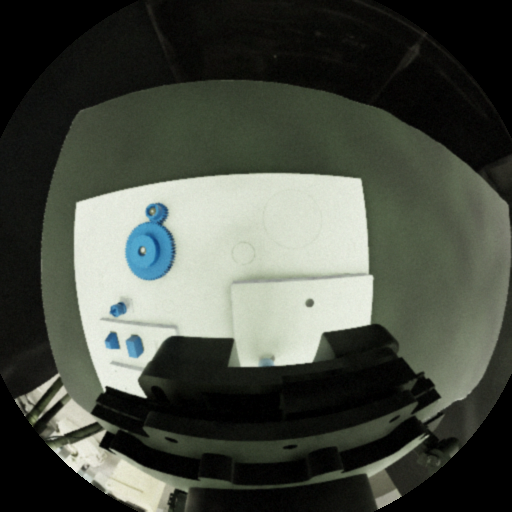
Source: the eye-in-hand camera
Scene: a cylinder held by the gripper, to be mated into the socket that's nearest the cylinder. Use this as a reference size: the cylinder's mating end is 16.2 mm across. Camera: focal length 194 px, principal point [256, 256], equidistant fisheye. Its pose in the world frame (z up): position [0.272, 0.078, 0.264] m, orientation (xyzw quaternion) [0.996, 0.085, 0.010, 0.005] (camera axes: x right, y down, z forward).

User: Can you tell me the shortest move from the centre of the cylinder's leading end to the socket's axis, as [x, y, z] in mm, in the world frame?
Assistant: [2.1, -1.3, 0.0]

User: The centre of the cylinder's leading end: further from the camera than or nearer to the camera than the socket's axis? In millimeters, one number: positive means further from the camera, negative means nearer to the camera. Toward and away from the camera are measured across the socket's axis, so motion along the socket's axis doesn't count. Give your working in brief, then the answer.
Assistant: Leading end at [266, 365], socket at [267, 359]
Gap along the axis ≈ 14.4 mm
Pushed straight in, it lands at [265, 358]
Its miss has a component of 1.5 px nearer to the camera
Scale that way ≈ 0.79 px/mm
Offset = 1.5 / 0.79 = 1.9 mm
Answer: -1.9

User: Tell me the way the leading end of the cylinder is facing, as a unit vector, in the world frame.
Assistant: [0.08, -0.27, -0.96]

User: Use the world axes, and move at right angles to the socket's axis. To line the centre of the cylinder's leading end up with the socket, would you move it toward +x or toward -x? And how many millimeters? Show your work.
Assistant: Move to the right ≈ 1.6 mm, along [0.96, 0.29, 0.00]
Move further from the camera ≈ 1.8 mm, along [0.29, -0.96, 0.00]
x: 1.6 × 0.96 + 1.8 × 0.29 = 2.1 mm
Answer: 2.1 mm +x

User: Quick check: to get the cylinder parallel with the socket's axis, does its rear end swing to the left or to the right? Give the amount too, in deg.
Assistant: Can't tell exactly from this view: probably between 25 degrees left and 6 degrees right. A closer look or another angle would help.
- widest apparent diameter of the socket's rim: 16 px
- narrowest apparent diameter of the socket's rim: 13 px
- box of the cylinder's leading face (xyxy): [257, 357, 274, 372]
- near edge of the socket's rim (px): [266, 352]
